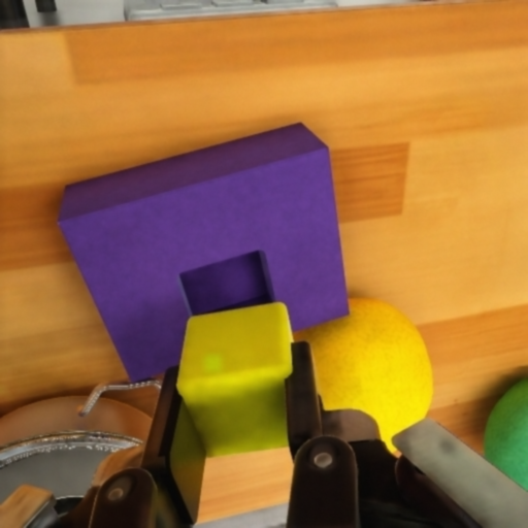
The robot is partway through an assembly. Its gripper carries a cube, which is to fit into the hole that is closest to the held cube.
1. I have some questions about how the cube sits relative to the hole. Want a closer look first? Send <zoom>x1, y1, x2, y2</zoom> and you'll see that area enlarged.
<zoom>100, 250, 360, 510</zoom>
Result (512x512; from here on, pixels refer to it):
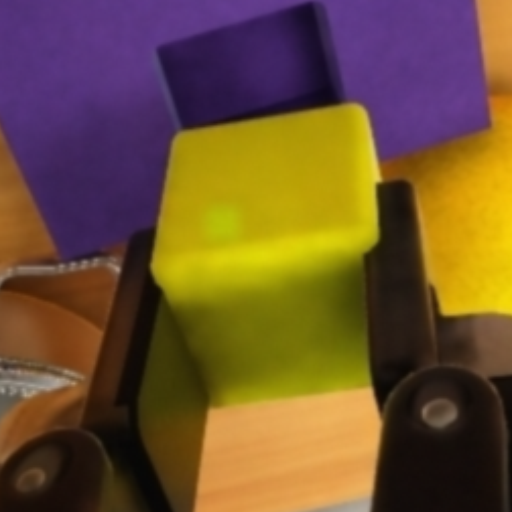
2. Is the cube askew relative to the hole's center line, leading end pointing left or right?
right
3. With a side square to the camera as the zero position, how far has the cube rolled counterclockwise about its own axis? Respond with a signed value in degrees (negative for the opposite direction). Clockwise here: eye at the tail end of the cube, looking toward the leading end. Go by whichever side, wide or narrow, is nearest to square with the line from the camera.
13
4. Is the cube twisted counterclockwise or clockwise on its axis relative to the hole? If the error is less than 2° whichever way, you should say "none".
none
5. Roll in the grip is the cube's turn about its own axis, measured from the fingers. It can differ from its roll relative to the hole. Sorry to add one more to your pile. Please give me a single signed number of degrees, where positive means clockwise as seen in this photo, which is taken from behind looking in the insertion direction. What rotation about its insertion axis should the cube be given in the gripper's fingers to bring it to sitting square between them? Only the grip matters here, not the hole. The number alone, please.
-2
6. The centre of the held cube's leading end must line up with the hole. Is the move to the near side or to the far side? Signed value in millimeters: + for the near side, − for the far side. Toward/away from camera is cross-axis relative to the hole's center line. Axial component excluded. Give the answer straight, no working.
0.5
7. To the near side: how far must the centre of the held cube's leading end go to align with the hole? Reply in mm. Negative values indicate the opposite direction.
0.5
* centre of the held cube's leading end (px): (286,185)
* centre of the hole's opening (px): (256,94)
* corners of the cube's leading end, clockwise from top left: (171,127), (363,95), (393,239), (218,266)
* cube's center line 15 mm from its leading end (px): (285,254)
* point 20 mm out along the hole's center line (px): (279,163)
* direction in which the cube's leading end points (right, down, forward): [-0.02, -0.52, 0.85]
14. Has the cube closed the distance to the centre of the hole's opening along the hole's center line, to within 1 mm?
no
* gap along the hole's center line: 25.0 mm
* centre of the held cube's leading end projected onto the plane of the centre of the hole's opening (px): (257,96)
